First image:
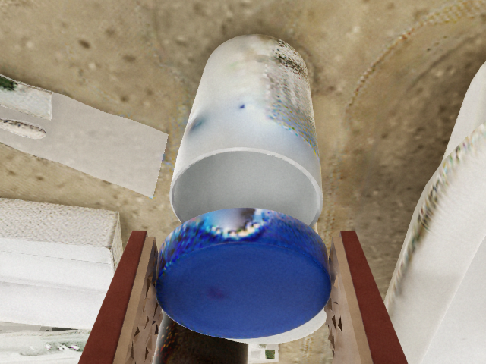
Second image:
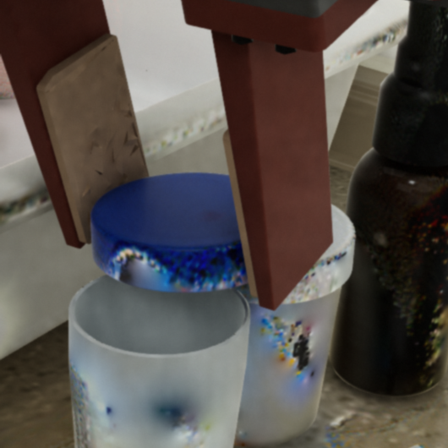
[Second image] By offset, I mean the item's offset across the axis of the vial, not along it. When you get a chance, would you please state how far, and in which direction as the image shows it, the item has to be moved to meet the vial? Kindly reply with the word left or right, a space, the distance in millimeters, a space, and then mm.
left 5.7 mm
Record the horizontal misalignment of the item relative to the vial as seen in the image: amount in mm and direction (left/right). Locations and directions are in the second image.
5.7 mm right
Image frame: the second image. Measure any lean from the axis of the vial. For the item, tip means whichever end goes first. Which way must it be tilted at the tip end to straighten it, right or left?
left
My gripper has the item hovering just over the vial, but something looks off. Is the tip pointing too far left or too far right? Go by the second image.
Too far right.
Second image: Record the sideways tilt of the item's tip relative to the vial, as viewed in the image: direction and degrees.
Right, 4°
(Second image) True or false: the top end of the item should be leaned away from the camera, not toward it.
False
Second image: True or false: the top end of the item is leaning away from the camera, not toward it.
True
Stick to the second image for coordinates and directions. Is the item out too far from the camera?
Yes
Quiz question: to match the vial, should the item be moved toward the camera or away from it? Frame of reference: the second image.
Toward it
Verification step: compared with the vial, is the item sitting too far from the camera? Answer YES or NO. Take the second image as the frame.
YES
